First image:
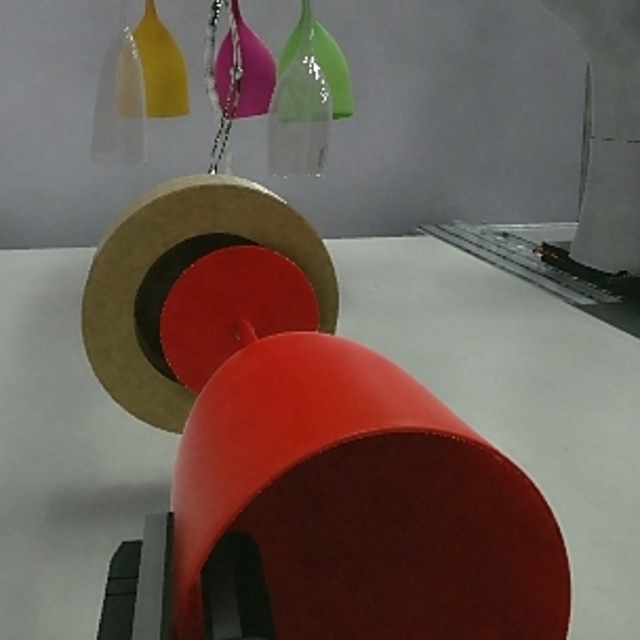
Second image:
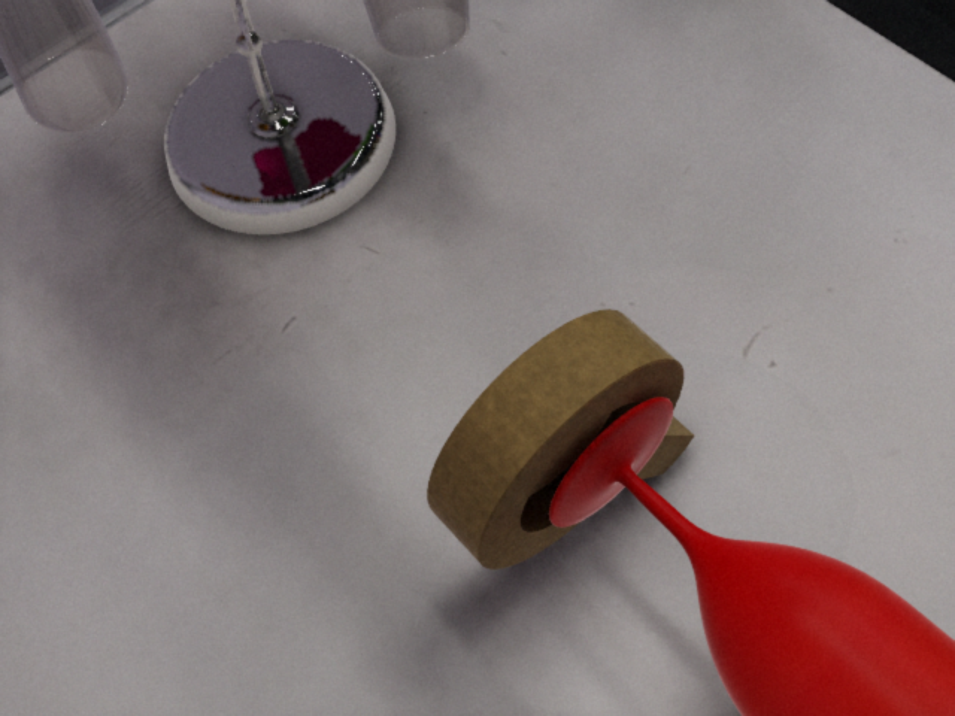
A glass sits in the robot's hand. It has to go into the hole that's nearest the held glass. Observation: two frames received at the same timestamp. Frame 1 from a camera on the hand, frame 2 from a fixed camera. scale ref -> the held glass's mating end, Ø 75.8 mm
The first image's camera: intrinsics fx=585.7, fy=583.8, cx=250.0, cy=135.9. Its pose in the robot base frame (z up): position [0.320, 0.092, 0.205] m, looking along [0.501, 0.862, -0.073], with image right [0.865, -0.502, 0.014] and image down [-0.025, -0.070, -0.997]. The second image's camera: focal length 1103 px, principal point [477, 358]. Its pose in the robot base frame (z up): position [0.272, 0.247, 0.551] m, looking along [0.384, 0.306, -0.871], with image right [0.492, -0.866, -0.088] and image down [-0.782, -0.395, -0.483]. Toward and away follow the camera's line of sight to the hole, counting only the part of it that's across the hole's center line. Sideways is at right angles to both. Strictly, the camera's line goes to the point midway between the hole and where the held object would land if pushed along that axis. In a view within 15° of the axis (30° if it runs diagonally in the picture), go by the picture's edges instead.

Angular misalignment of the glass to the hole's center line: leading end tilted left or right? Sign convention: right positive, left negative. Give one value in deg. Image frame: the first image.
-0.7

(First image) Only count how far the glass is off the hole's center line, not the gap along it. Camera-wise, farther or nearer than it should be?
Farther

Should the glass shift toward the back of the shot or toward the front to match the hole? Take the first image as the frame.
Toward the front

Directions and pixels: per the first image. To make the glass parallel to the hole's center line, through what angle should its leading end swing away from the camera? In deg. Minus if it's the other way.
-1.1

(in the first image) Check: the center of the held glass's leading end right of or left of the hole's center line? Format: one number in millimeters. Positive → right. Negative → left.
9
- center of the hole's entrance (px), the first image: [215, 312]
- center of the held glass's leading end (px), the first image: [240, 323]
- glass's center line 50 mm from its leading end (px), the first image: [262, 370]
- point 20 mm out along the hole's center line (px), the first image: [221, 328]
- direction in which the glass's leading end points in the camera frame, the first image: [-0.19, -0.05, 0.98]
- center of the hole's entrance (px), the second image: [585, 468]
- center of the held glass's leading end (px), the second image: [610, 461]
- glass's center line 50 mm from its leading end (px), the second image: [692, 538]
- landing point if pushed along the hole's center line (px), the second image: [604, 456]
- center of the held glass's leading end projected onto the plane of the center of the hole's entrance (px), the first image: [239, 320]

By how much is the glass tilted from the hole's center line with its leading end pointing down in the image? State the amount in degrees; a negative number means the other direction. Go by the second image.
0.6

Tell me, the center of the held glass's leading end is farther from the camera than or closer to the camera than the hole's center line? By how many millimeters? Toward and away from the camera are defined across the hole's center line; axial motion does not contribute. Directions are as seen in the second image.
farther, 8 mm
